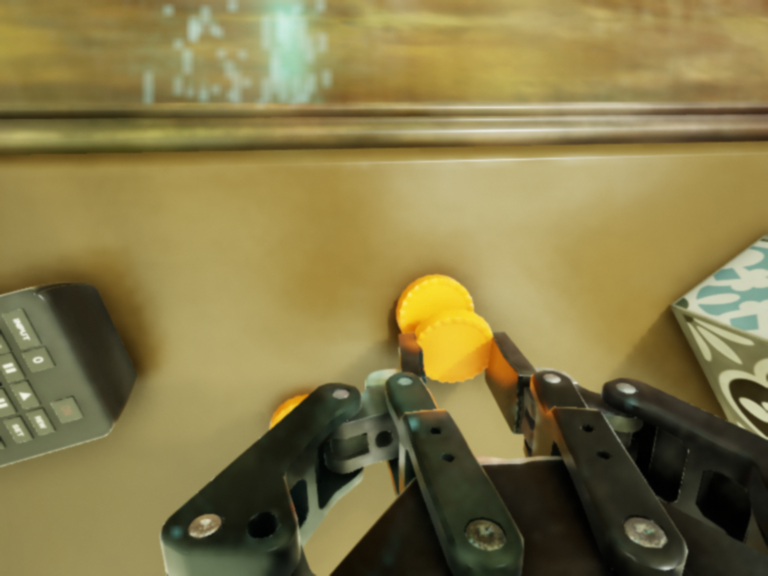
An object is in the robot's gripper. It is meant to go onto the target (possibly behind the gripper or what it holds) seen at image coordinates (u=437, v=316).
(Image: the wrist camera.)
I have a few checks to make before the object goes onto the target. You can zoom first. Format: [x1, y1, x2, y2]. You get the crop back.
[280, 230, 490, 440]
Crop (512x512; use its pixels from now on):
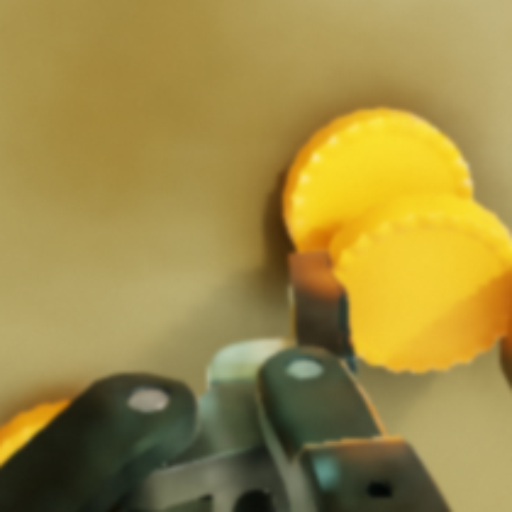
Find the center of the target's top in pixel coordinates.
[383, 209]
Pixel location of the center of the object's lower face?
[418, 272]
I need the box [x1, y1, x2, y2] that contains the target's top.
[292, 117, 474, 296]
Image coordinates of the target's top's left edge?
[289, 215]
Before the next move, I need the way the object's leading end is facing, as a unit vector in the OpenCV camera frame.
[-0.01, -0.51, 0.86]
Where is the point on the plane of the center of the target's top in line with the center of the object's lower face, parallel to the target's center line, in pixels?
[402, 252]
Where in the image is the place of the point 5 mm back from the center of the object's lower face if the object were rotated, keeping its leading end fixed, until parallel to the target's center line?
[428, 284]
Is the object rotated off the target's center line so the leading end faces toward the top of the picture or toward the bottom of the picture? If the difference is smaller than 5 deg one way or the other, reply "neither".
Up
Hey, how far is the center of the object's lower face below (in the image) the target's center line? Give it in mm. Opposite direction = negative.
8
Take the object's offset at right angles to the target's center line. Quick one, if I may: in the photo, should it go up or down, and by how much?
Up, 8 mm
